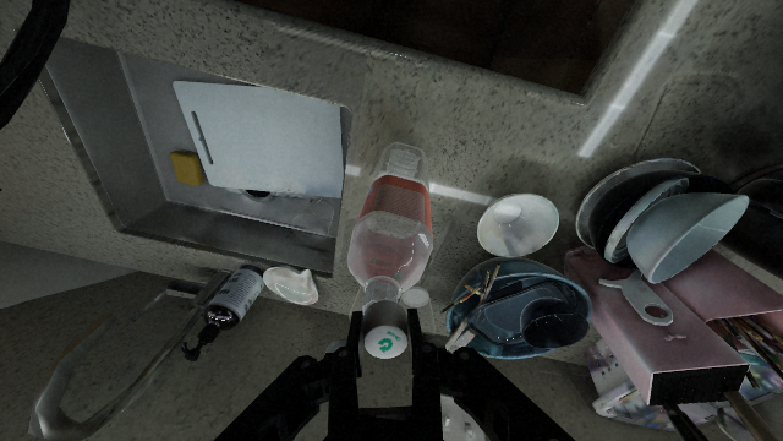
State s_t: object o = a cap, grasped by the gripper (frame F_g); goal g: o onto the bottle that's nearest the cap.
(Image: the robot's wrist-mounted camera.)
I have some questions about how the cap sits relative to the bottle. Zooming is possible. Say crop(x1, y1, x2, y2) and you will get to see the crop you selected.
crop(300, 230, 430, 360)
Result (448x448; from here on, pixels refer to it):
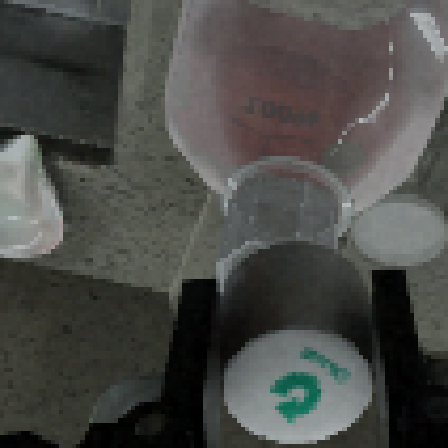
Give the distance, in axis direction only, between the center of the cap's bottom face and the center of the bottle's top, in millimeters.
6
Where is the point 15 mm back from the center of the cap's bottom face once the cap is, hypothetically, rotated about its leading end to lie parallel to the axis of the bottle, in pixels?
[286, 367]
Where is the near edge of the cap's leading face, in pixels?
[302, 240]
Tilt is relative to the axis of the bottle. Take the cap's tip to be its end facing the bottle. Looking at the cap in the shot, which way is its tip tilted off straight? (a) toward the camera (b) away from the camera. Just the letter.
b
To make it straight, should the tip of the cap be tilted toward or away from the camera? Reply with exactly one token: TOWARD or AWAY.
TOWARD
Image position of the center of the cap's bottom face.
[294, 303]
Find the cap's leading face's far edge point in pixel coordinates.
[287, 362]
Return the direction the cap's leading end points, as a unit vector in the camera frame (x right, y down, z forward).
[-0.03, -0.34, 0.94]
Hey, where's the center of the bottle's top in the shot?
[274, 282]
